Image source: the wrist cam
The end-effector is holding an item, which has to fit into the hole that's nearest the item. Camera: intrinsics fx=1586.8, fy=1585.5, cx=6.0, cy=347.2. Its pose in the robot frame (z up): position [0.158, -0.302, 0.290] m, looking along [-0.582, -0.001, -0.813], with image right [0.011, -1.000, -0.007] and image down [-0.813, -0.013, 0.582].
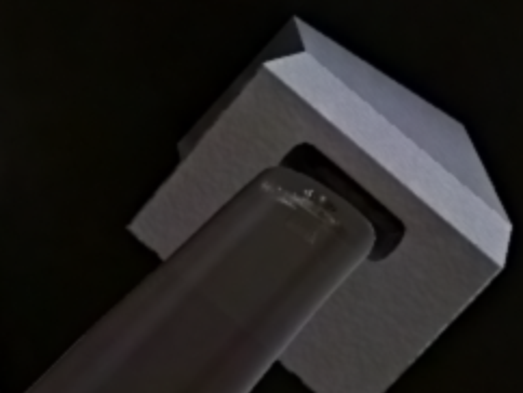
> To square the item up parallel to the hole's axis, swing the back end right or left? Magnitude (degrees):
Right, 4 degrees

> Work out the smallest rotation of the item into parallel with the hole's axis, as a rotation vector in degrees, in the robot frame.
[3, 4, -3]

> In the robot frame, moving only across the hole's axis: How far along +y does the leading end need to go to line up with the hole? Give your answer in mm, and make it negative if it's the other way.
-2.1
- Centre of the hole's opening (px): (339, 202)
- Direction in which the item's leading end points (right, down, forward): [0.38, -0.28, 0.88]
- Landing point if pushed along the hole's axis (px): (326, 201)

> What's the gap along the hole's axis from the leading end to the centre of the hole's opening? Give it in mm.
Unclear when looking along the axis: probably 0 to 25 mm. A look from the side would settle it.

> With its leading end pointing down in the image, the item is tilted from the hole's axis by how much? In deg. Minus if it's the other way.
-5
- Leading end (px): (324, 204)
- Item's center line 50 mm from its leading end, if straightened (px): (276, 248)

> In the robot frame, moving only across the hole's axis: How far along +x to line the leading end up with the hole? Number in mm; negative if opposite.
0.3

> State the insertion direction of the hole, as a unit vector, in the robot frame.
[-0.36, -0.32, -0.88]

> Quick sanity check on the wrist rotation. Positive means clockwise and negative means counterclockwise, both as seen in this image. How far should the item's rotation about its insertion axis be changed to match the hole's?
7°

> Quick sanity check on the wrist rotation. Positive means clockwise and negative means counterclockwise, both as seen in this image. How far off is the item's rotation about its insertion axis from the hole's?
-7°

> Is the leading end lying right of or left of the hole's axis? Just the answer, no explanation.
Left

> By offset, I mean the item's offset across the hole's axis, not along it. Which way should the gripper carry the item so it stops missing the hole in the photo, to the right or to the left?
It should carry it to the right.
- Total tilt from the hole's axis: 6 degrees
